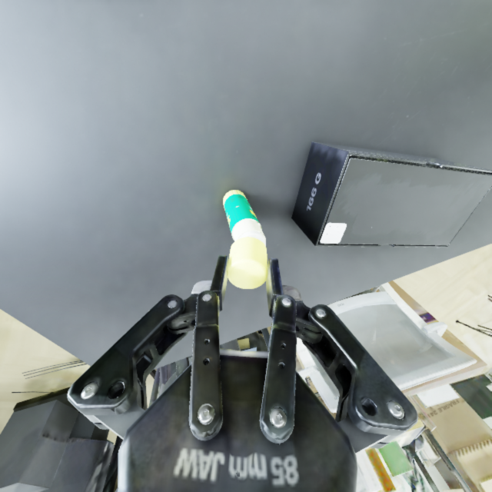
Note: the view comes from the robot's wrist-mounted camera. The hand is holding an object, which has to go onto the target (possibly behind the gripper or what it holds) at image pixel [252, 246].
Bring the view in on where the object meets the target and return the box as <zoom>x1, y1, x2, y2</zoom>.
<zoom>190, 200, 290, 300</zoom>
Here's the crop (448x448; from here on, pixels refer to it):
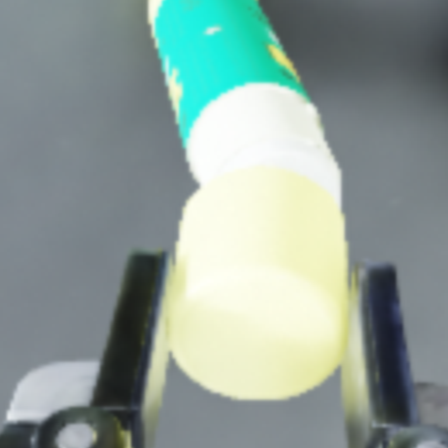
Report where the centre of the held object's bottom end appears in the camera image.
[262, 232]
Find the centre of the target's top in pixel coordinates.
[280, 208]
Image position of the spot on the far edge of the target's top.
[298, 256]
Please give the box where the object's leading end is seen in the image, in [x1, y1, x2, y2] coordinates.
[182, 165, 344, 293]
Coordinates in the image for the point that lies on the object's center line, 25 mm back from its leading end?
[257, 324]
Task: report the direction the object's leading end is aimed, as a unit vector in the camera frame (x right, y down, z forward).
[0.04, -0.60, 0.80]
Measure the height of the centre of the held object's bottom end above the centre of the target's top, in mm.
5.2 mm
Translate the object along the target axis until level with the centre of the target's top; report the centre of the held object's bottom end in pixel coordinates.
[257, 217]
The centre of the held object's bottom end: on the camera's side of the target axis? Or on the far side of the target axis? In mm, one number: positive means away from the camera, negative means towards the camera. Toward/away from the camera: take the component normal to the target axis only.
0.1
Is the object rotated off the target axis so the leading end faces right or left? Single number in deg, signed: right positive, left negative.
14
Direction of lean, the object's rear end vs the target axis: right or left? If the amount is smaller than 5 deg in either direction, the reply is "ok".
left
